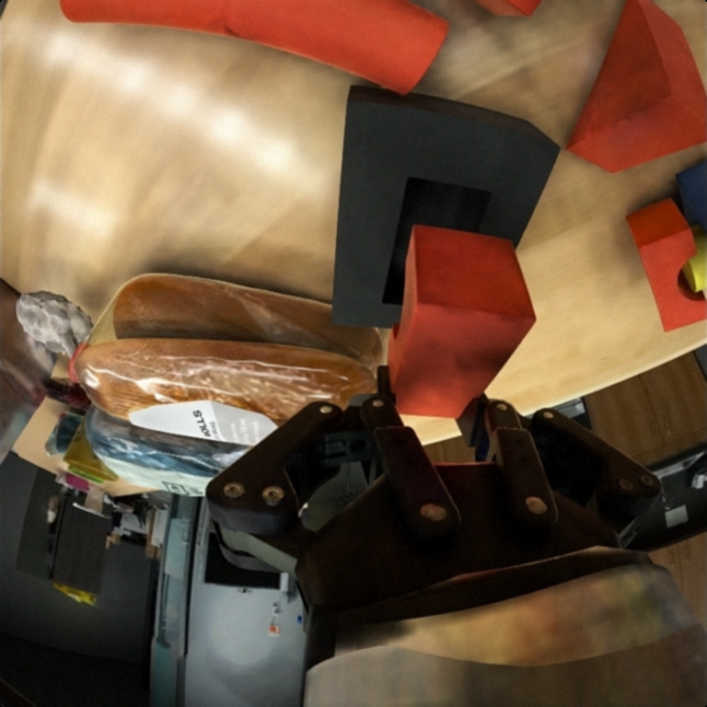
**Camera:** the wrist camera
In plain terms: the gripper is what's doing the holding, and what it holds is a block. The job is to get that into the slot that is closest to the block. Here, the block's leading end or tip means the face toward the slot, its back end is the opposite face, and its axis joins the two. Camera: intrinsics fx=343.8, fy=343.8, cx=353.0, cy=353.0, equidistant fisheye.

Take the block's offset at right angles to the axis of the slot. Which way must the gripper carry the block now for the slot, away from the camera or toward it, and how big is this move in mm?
Toward the camera, 3 mm.
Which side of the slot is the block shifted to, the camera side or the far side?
The far side, 3 mm.
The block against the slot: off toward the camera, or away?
away
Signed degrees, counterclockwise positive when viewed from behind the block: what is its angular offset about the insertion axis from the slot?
+3
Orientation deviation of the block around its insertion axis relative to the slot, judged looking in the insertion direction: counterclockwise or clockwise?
counterclockwise
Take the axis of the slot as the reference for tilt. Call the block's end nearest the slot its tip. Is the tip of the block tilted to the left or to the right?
The tip is tilted to the right.
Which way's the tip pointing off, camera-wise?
Toward the camera.
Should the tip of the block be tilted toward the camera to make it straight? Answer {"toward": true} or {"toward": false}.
{"toward": false}
